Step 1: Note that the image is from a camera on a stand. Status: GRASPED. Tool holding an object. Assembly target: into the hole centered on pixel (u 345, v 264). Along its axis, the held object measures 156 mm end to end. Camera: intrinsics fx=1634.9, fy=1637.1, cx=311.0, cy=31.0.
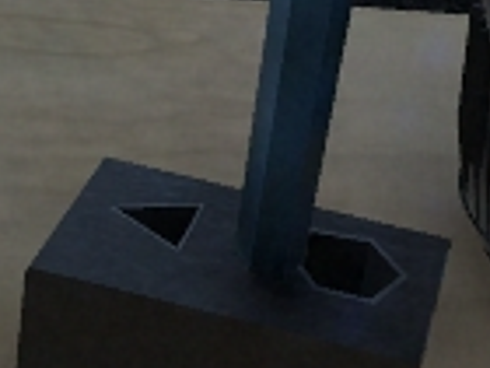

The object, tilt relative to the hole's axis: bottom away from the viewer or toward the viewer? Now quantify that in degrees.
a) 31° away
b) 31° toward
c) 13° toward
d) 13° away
d
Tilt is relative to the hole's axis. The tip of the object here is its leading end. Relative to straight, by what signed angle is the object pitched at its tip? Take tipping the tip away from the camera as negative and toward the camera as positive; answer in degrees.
-13°
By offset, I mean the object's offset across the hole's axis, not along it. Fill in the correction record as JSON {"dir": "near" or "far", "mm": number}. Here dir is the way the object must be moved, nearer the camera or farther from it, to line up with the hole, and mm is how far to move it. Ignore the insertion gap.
{"dir": "far", "mm": 3.0}
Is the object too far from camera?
No
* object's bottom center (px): (268, 256)
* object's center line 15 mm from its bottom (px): (287, 144)
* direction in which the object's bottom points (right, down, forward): [-0.13, 0.78, 0.61]
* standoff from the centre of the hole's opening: 1.0 mm
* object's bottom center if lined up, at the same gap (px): (347, 255)
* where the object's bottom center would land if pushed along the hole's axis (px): (266, 265)
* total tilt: 13°
